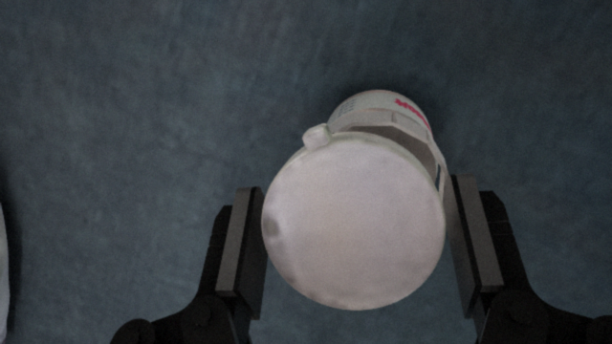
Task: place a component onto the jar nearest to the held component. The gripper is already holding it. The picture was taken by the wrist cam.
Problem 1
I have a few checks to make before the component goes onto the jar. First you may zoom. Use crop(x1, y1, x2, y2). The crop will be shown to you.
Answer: crop(260, 14, 590, 344)
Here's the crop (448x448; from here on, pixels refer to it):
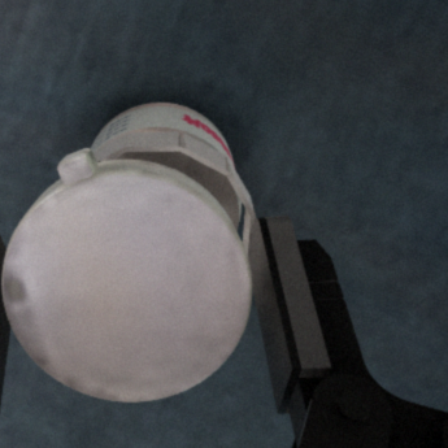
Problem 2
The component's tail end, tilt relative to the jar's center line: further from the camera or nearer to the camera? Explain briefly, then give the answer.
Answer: If it were straight, the component would be seen about 33° from end-on
It's seen about 22° from end-on
Its tail end leans 33 - 22 = 11° nearer to the camera, so its leading end points further from the camera
Final answer: Nearer
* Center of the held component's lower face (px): (125, 271)
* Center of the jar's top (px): (152, 237)
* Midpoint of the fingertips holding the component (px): (125, 253)
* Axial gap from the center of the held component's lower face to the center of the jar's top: 17.3 mm
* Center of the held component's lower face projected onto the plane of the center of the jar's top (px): (130, 235)
